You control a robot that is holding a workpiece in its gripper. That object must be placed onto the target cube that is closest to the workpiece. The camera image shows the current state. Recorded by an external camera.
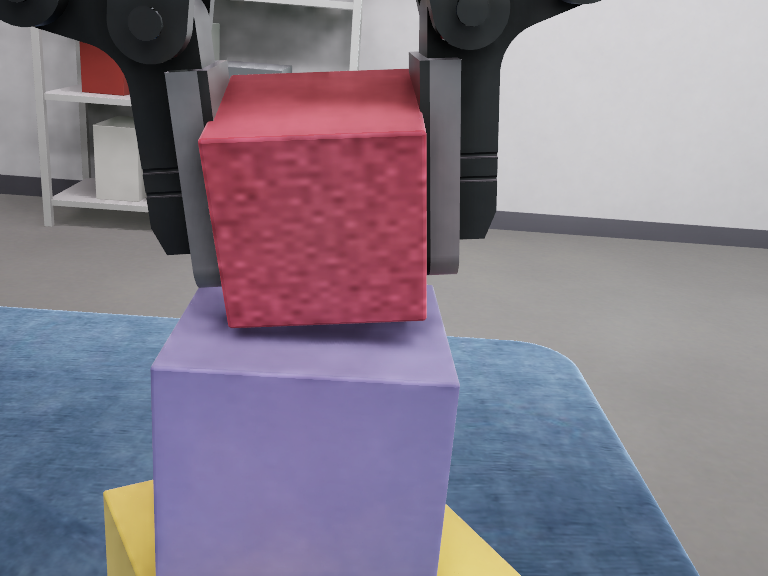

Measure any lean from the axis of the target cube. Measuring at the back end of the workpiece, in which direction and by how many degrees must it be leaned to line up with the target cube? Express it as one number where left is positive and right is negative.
-7°

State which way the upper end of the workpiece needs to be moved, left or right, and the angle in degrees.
Right, 7 degrees

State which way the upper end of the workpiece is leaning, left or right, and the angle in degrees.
Left, 7 degrees

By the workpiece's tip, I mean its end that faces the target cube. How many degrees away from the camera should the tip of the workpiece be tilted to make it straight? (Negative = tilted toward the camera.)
-12°

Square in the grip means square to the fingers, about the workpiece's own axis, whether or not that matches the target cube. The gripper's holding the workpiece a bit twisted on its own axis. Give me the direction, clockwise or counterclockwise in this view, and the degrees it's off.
Clockwise, 2°

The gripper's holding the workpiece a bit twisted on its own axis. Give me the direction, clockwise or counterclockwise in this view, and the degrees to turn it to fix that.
Counterclockwise, 2°

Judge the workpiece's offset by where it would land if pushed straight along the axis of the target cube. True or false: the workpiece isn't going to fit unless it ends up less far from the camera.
True

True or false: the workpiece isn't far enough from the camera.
False

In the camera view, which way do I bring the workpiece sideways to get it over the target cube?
To the left

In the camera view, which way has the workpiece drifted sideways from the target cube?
To the right

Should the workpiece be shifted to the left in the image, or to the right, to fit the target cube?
It should be shifted to the left.
